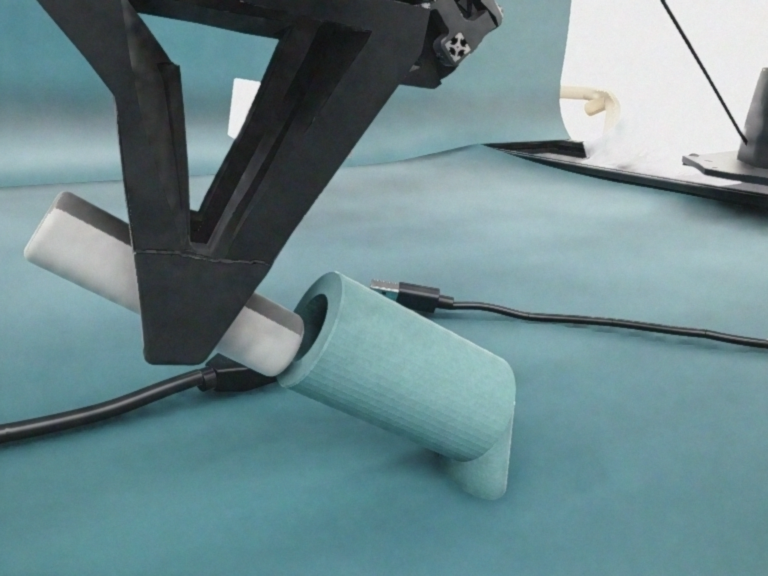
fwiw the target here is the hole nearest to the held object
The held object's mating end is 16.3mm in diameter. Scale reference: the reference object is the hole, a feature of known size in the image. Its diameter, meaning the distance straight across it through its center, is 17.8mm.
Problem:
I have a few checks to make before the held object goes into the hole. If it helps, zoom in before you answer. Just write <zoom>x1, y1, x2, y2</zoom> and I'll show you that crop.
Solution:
<zoom>80, 170, 430, 520</zoom>
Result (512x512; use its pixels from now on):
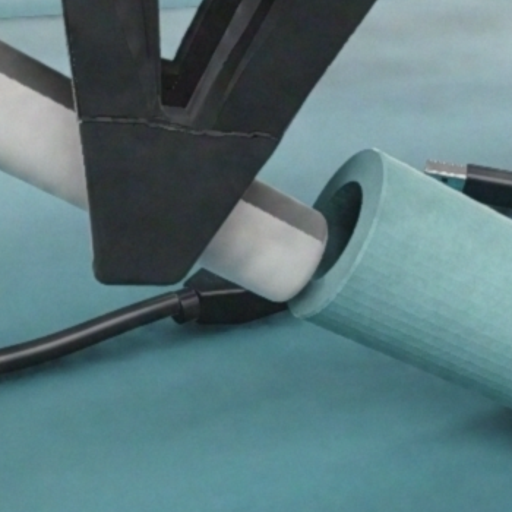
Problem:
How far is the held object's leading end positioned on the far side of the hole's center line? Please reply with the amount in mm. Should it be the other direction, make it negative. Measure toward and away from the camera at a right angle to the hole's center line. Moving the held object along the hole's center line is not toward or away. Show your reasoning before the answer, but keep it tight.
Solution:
Leading end at [303, 260], hole at [332, 230]
Gap along the axis ≈ 1.3 mm
Pushed straight in, it lands at [310, 263]
Its miss has a component of 5.6 px further from the camera
Scale that way ≈ 2.13 px/mm
Offset = 5.6 / 2.13 = 2.6 mm
Answer: 2.6
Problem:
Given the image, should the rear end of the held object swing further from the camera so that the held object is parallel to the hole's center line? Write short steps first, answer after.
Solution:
If it were straight, the held object would be seen about 71° from end-on
It's seen about 68° from end-on
Its rear end leans 71 - 68 = 3° nearer to the camera, so its leading end points further from the camera
Answer: Yes
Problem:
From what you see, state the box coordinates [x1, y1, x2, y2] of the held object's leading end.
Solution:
[276, 216, 332, 305]
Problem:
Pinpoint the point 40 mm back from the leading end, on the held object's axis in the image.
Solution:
[73, 141]
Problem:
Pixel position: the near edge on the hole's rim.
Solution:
[351, 237]
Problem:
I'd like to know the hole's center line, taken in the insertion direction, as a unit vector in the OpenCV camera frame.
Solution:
[0.80, 0.43, 0.41]
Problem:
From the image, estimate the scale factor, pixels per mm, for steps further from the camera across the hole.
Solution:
2.2
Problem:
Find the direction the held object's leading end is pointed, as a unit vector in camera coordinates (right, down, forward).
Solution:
[0.77, 0.46, 0.44]
